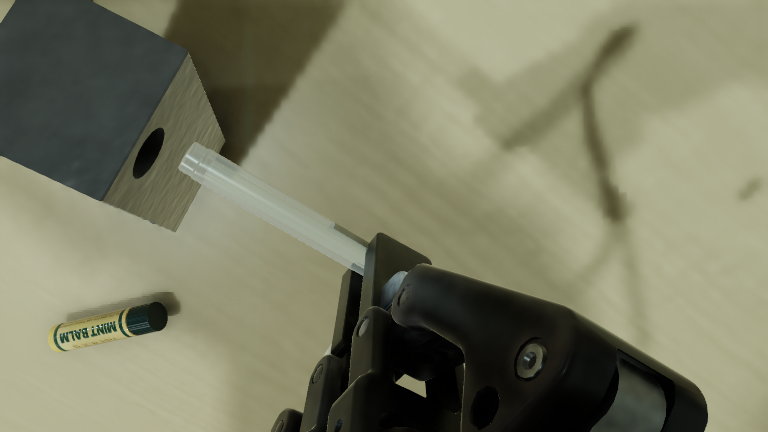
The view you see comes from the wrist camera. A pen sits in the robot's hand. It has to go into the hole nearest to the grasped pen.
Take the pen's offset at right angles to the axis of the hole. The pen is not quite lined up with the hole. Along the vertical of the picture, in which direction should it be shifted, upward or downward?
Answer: Downward

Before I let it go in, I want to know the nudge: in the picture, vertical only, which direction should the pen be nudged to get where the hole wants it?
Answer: Down

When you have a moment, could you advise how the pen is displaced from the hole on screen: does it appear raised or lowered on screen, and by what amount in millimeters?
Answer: Raised, 4.2 mm

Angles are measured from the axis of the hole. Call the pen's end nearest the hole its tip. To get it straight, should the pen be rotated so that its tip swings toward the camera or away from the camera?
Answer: Away from the camera

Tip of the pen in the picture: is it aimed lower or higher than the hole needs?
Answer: higher

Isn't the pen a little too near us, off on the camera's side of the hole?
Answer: No

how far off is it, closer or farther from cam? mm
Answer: farther, 2.6 mm

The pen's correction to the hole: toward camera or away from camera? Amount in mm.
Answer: Toward camera, 2.6 mm.
